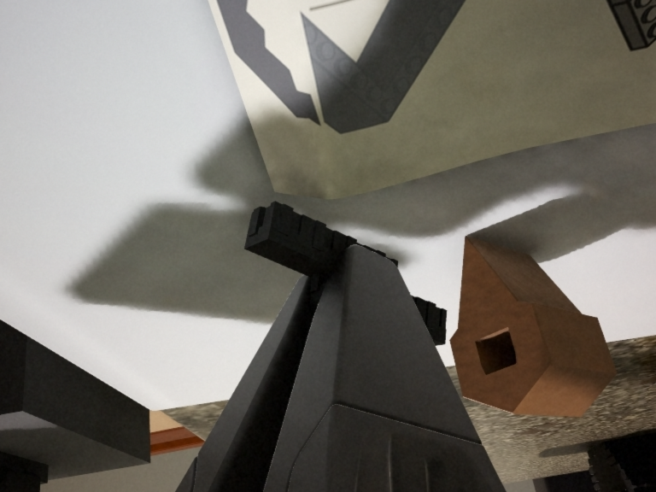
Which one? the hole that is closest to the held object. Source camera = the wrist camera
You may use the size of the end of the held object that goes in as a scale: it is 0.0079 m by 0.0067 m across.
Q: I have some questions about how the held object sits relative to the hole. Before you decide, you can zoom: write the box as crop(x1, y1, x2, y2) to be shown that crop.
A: crop(400, 250, 570, 420)
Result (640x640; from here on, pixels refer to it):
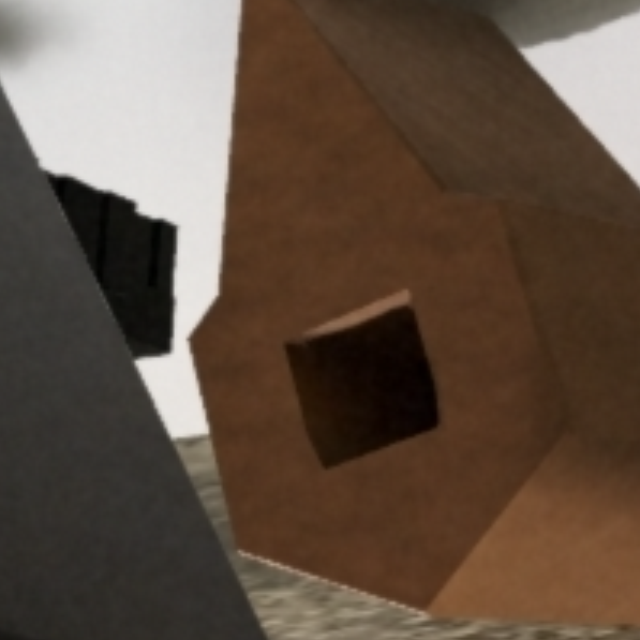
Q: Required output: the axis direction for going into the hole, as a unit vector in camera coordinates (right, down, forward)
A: [0.77, 0.18, 0.61]
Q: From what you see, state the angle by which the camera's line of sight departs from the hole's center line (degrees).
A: 36.3°
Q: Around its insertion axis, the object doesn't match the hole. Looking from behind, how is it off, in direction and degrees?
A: Clockwise by 12.5°
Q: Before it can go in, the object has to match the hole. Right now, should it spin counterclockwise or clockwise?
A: counterclockwise
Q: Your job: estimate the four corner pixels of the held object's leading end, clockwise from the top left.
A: (84, 248), (186, 227), (177, 356), (73, 372)
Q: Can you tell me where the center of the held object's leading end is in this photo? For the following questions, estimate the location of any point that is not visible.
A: (129, 300)
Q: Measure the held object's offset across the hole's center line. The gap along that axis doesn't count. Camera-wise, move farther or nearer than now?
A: Farther
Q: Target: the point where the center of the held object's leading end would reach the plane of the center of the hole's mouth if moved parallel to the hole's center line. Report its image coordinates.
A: (376, 339)
